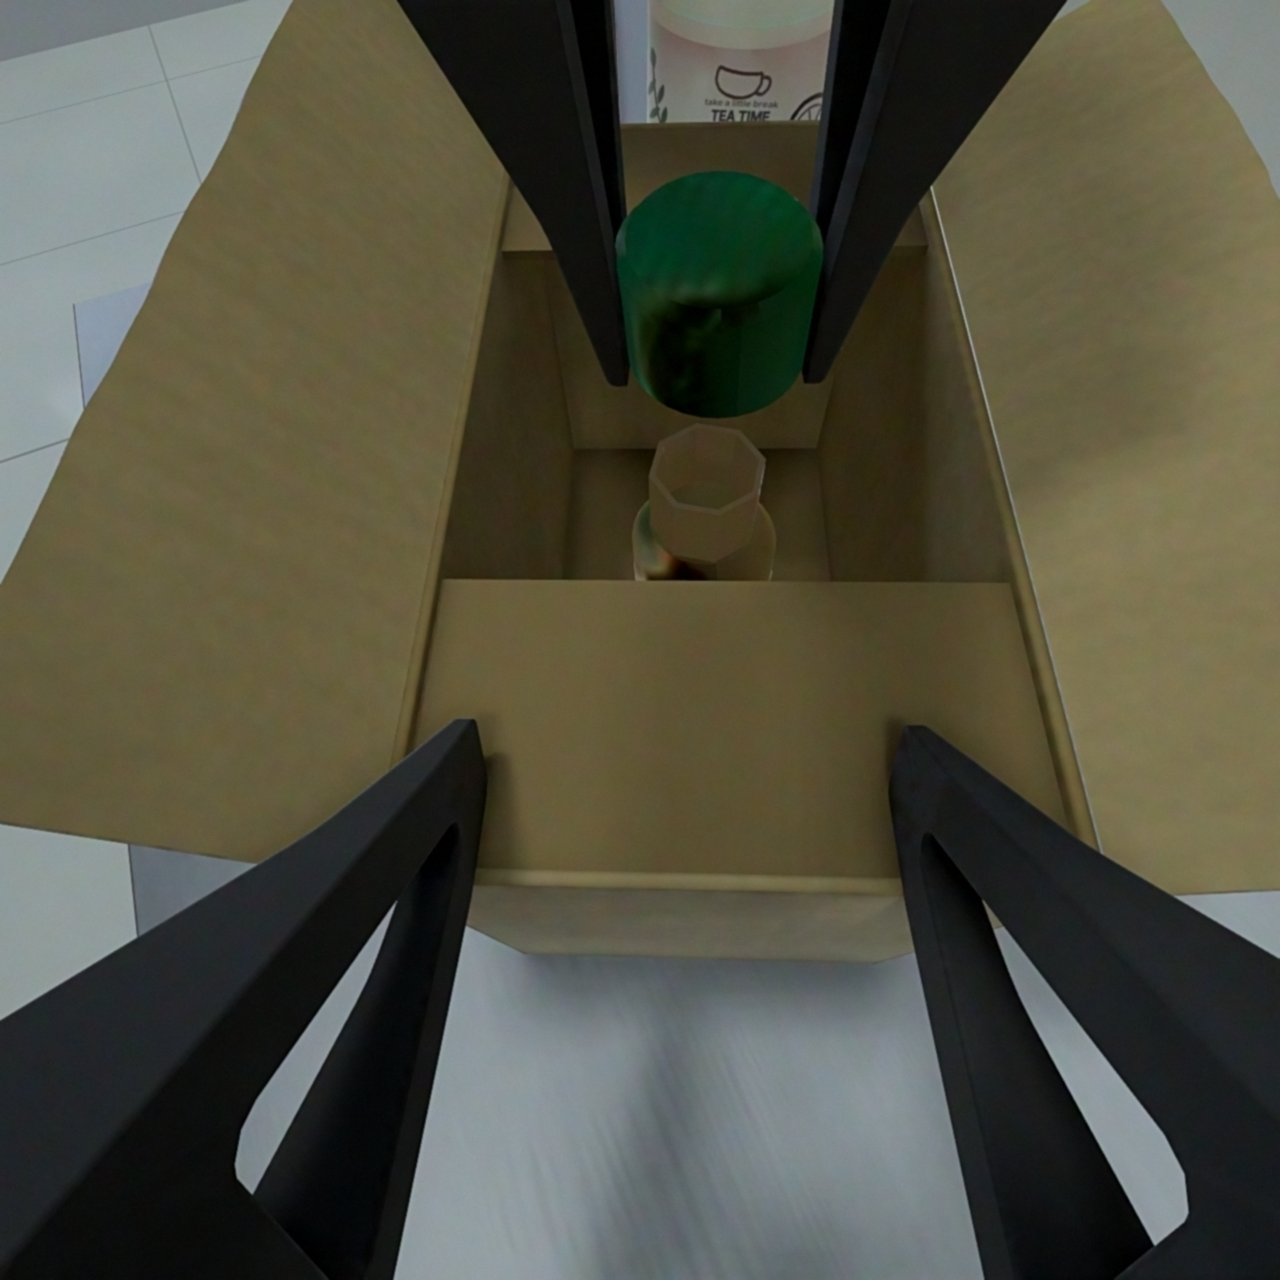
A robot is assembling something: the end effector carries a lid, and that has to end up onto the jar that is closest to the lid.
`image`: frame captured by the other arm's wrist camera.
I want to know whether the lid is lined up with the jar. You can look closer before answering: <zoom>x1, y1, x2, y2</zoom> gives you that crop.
<zoom>460, 130, 940, 610</zoom>
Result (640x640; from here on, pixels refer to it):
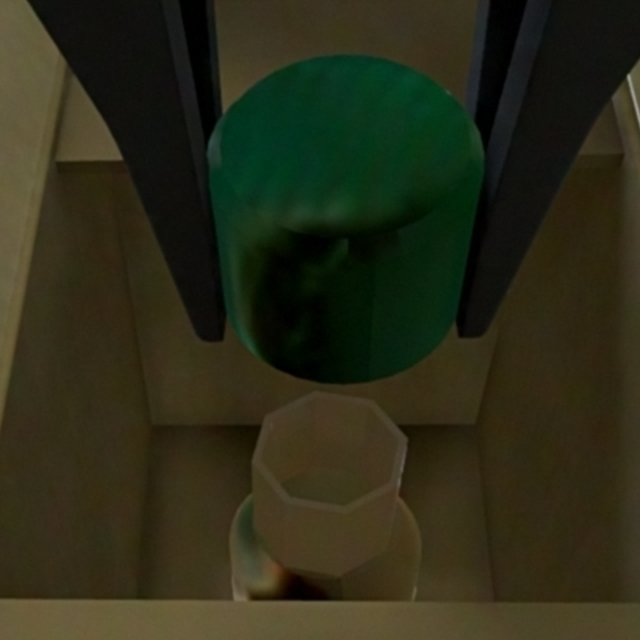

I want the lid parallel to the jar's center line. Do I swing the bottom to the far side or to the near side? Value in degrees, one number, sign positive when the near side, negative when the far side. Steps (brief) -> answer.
Bottom at [341, 288]
20 mm back along its center line: [346, 164]
If it were straight, that would be at [351, 148]
The difference has a component of 14.6 px to the near side
At about 5.52 px/mm, that's 14.6 / 5.52 = 2.6 mm
Its tail end leans asin(2.6 / 20) = 7° that way, so its bottom points to the far side
Answer: 7

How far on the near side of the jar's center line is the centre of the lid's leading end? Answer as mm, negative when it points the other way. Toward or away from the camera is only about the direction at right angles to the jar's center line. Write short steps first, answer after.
Bottom at [341, 288], jar at [329, 449]
Gap along the axis ≈ 36.8 mm
Pushed straight on, it lands at [328, 466]
Its miss has a component of 17.5 px to the near side
Scale that way ≈ 4.63 px/mm
Offset = 17.5 / 4.63 = 3.8 mm
Answer: 3.8

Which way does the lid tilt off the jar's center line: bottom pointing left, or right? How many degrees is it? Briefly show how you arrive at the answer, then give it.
Bottom at [341, 288]
20 mm back along its center line: [346, 164]
If it were straight, that would be at [351, 148]
The difference has a component of 3.4 px left
At about 8.63 px/mm, that's 3.4 / 8.63 = 0.4 mm
Its tail end leans asin(0.4 / 20) = 1° that way, so its bottom points right
Answer: 1° right

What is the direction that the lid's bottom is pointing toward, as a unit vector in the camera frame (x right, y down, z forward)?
[0.06, 0.34, 0.94]

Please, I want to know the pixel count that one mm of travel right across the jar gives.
5.9
